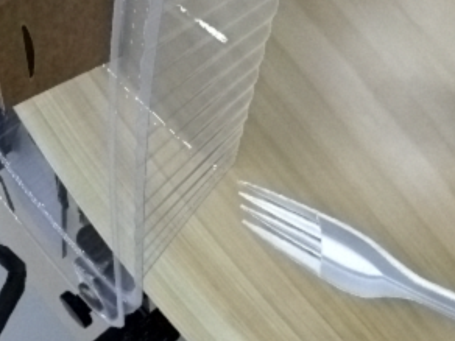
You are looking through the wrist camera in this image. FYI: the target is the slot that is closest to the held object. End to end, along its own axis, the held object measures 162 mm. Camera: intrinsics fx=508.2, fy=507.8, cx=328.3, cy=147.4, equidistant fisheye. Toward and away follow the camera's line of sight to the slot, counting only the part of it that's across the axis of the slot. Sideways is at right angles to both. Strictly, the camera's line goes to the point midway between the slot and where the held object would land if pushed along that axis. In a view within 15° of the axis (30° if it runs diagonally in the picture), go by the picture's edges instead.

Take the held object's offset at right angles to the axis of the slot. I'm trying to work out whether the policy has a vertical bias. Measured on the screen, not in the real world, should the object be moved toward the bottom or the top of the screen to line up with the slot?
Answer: Top
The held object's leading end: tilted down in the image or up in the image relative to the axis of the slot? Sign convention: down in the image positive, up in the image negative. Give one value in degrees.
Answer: 3
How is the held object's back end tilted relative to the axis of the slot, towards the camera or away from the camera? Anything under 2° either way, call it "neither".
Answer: towards
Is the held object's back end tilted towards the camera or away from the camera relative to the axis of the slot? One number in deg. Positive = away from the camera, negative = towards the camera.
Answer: -11
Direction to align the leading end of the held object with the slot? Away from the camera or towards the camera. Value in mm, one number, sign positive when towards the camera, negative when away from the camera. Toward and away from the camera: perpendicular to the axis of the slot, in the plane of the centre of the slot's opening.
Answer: 16
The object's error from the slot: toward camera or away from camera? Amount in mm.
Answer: Away from camera, 16 mm.
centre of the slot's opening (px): (29,50)
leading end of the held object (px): (239,199)
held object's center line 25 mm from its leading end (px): (294,229)
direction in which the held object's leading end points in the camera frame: [-0.79, -0.31, 0.52]
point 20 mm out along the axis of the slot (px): (50,65)
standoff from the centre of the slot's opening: 126 mm
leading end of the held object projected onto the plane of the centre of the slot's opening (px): (48,71)
